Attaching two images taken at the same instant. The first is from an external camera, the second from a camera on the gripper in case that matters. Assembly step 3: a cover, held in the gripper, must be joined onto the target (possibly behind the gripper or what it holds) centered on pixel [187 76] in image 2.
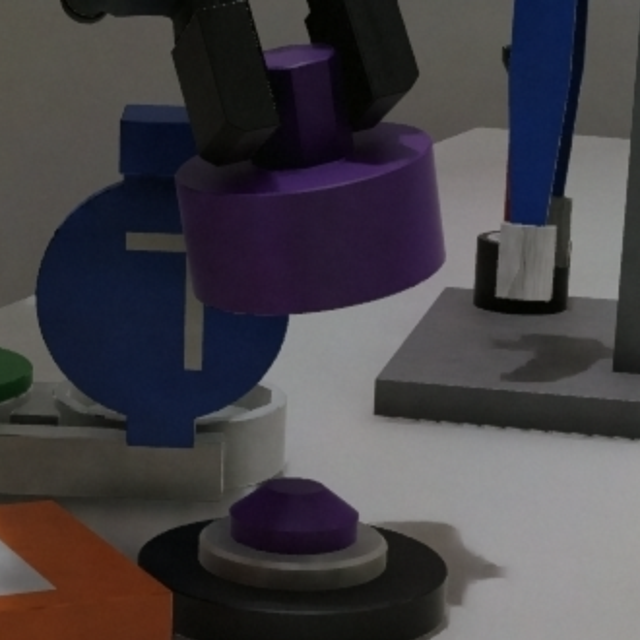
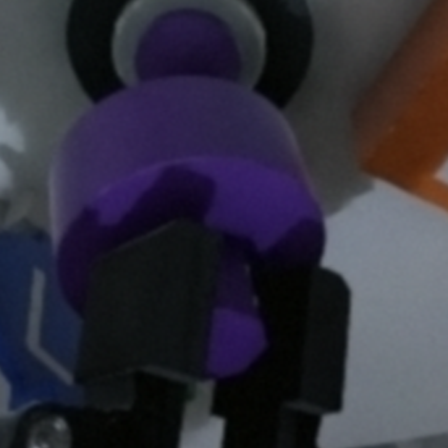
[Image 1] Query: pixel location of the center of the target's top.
[295, 485]

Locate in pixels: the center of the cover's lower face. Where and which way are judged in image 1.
[318, 273]

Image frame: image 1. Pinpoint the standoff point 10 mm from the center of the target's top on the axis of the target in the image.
[297, 422]

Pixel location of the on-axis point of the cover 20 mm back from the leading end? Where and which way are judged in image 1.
[300, 142]

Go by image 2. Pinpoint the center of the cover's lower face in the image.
[174, 177]

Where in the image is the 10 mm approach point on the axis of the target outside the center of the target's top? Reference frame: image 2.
[185, 106]

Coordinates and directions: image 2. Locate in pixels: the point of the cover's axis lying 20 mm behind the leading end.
[195, 274]

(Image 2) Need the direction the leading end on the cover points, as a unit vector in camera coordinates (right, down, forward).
[-0.11, -0.63, 0.77]

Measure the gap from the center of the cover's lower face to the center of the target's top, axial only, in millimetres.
33.3

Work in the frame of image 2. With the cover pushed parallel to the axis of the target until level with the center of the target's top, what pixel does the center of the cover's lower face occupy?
[183, 65]

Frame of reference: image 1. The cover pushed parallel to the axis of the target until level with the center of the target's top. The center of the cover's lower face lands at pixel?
[309, 487]

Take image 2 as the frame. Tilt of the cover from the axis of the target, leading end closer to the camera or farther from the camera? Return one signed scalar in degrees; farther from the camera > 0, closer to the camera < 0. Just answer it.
-4

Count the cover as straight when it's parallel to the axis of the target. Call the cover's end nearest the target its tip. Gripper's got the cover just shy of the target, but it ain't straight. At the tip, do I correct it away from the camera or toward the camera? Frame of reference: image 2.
Away

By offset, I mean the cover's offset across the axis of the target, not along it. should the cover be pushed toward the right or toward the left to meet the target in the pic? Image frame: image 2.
toward the right

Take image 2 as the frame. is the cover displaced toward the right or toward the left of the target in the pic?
toward the left

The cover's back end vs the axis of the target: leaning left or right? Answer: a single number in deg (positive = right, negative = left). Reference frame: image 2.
11

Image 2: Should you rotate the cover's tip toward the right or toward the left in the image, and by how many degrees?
Toward the right, 11°

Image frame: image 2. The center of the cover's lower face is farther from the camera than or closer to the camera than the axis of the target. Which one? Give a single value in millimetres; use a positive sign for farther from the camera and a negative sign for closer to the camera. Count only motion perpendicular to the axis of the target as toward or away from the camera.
-2.2

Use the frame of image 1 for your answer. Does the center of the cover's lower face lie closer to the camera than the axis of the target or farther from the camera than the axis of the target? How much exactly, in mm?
0.7 mm closer
